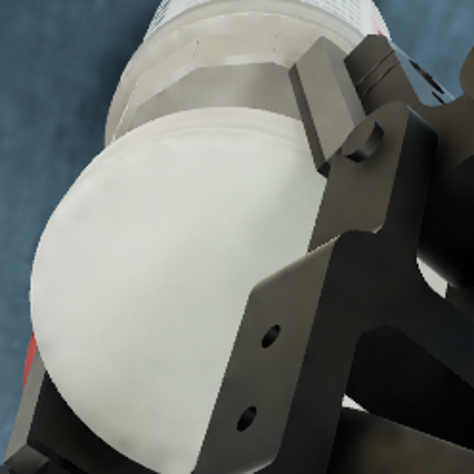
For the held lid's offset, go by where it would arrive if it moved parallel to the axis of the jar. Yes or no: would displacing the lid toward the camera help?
Yes
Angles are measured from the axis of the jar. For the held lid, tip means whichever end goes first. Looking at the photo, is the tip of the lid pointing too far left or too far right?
It's pointing too far right.
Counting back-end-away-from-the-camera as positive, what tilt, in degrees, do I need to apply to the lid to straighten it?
8.0 degrees
